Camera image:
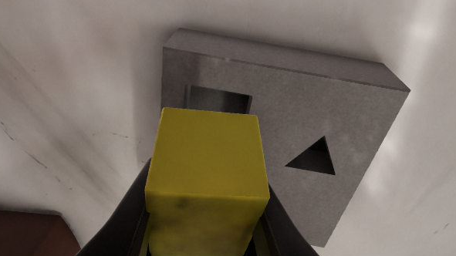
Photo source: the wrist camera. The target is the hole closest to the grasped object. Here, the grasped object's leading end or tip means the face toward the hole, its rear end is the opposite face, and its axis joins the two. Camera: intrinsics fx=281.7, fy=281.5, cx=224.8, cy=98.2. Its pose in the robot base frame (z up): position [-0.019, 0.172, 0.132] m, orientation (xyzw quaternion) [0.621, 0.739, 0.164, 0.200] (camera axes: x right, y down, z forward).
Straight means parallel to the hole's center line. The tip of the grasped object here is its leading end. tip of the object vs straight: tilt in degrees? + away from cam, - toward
-9.4°

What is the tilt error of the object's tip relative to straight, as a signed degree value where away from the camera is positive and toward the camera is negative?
-9.4°

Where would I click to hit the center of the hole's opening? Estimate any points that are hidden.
(210, 141)

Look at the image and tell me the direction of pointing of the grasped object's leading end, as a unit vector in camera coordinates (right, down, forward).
[-0.02, -0.65, 0.76]

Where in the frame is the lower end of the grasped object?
(202, 166)

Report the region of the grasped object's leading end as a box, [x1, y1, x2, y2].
[162, 105, 258, 207]

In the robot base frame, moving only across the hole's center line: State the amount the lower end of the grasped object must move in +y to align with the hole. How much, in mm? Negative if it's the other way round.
0

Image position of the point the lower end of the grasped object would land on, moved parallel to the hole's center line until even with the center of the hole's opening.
(213, 119)

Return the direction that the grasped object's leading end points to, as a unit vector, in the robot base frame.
[-0.17, -0.14, -0.98]

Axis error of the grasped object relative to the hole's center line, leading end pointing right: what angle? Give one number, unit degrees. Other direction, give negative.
-8.5

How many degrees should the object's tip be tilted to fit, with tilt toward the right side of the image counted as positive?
8.5°

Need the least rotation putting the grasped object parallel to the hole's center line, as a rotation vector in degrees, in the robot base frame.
[8, -10, 0]

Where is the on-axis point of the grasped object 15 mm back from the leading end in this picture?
(201, 203)

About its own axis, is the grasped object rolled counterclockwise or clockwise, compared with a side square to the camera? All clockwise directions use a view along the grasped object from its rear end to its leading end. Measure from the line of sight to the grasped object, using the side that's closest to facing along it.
clockwise

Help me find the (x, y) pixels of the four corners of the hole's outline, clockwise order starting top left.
(185, 83), (253, 95), (231, 187), (176, 177)

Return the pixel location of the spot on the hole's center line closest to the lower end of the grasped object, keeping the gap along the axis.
(200, 190)

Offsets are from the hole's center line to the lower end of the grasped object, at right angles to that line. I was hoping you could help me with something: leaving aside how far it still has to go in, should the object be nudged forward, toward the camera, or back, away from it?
back

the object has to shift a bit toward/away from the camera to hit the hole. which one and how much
away, 13 mm

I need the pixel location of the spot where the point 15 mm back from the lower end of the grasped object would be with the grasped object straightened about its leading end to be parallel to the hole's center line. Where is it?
(195, 197)

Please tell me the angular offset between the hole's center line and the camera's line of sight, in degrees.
39.0

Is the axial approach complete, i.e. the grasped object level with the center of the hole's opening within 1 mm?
no
